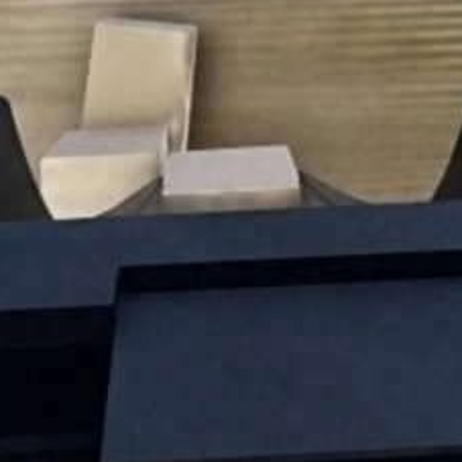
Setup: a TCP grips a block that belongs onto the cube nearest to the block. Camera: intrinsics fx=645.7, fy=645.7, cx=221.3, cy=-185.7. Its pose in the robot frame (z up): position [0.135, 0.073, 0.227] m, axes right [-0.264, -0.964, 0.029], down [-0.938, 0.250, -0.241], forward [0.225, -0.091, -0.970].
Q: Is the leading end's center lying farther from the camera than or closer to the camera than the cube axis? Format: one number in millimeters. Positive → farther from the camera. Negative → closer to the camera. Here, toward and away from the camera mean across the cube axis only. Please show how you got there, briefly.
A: Leading end at (231, 215), cube at (100, 222)
Gap along the axis ≈ 1.6 mm
Pushed straight on, it lands at (230, 212)
Its miss has a component of 29.0 px closer to the camera
Scale that way ≈ 4.68 px/mm
Offset = 29.0 / 4.68 = 6.2 mm
Final answer: -6.2
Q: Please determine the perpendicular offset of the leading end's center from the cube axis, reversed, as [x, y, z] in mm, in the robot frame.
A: [6.6, 30.4, 0.0]
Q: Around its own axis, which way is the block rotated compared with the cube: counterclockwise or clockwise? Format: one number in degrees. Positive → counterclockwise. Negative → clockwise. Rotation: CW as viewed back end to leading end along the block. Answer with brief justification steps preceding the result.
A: Across its leading end, its midline runs from (169, 218) to (292, 212)
Matched to the cube, that would run from (169, 218) to (292, 211)
So it's rolled about 0°
Final answer: 0
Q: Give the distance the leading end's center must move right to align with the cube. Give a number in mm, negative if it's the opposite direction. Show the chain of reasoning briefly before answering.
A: Leading end at (231, 215), cube at (100, 222)
Gap along the axis ≈ 1.6 mm
Pushed straight on, it lands at (230, 212)
Its miss has a component of 127.2 px right
Scale that way ≈ 4.17 px/mm
Offset = 127.2 / 4.17 = 30.5 mm
Final answer: -30.5
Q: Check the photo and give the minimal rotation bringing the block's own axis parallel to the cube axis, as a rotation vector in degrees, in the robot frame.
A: [1, 1, 0]
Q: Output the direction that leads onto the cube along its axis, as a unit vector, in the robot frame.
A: [0.00, 0.00, -1.00]
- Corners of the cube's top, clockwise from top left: (40, 158), (161, 150), (164, 289), (37, 297)
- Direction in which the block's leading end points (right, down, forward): [-0.02, 0.22, 0.98]
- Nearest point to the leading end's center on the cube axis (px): (99, 224)
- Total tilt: 2°
